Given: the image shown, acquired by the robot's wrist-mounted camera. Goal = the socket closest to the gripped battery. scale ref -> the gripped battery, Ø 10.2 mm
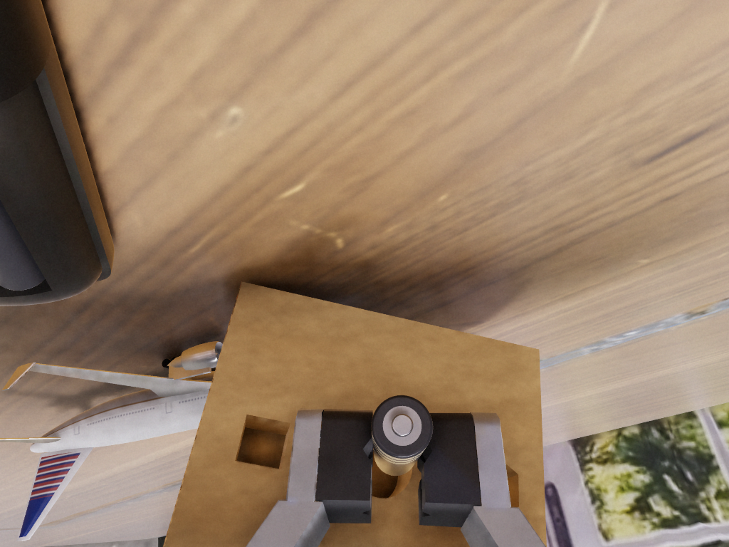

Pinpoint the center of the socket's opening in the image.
(382, 464)
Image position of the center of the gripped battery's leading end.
(395, 453)
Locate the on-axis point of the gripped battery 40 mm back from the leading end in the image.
(401, 428)
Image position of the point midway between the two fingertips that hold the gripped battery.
(396, 415)
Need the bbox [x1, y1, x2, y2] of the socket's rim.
[351, 432, 412, 498]
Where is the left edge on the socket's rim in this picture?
(351, 462)
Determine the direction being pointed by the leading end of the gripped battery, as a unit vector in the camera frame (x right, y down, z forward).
[0.03, 0.41, 0.91]
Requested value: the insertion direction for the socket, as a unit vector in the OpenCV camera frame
[-0.22, 0.48, 0.85]
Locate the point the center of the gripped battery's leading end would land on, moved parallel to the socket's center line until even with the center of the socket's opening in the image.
(384, 461)
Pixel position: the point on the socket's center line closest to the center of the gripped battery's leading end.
(392, 456)
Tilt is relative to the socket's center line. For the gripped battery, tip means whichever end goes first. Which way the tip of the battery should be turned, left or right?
It should be turned to the left.
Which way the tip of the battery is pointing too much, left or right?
It points too much to the right.
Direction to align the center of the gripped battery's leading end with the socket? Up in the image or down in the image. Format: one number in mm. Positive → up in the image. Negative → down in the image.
-0.8
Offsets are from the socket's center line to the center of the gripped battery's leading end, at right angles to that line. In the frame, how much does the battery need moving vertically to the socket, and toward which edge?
0.8 mm, toward the bottom edge
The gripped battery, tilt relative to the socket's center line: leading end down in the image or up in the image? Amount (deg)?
up, 5°
